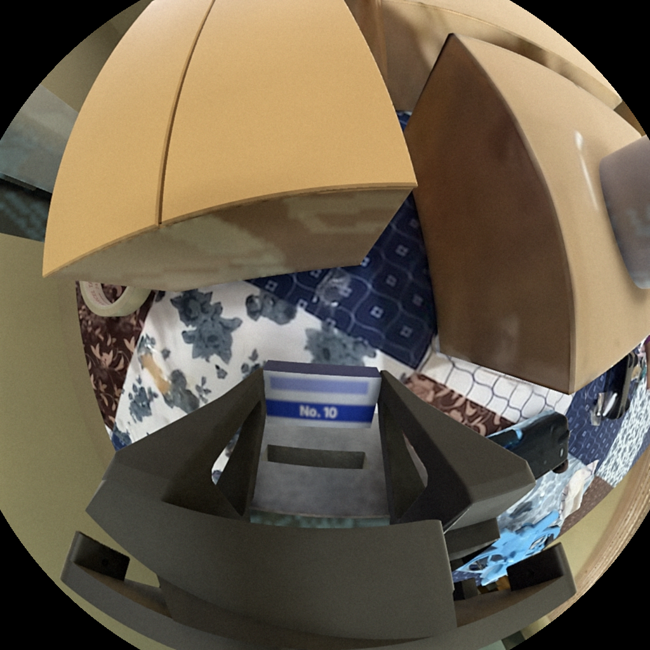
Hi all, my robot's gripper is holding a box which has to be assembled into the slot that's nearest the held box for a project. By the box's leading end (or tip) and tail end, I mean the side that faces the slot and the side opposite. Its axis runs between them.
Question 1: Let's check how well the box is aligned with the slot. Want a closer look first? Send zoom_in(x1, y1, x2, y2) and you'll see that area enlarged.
zoom_in(200, 340, 420, 560)
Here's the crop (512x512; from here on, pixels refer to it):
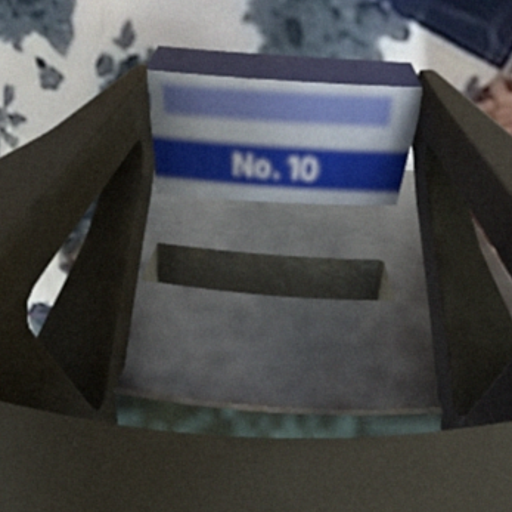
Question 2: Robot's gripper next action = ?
Tilt the box's tail end 10.9 degrees away from the camera, pivoting on its leading end. Shift the box 2.7 mm away from the camera. Then push it straight in.
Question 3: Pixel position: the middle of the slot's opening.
(269, 273)
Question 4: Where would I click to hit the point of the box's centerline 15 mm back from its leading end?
(282, 124)
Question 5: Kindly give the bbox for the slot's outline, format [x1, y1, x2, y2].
[140, 242, 395, 300]
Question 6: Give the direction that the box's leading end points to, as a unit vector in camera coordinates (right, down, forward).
[-0.07, 0.97, 0.24]
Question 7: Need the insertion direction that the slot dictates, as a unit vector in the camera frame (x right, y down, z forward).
[-0.08, 1.00, 0.05]
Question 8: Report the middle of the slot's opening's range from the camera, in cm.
14.2 cm
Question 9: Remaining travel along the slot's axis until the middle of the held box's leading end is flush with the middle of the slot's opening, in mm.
23.9 mm
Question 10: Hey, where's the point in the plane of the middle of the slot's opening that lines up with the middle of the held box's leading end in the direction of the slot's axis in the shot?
(269, 280)
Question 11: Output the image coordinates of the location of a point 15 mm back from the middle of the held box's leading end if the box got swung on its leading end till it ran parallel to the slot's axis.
(283, 119)
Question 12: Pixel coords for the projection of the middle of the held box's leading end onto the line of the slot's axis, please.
(276, 180)
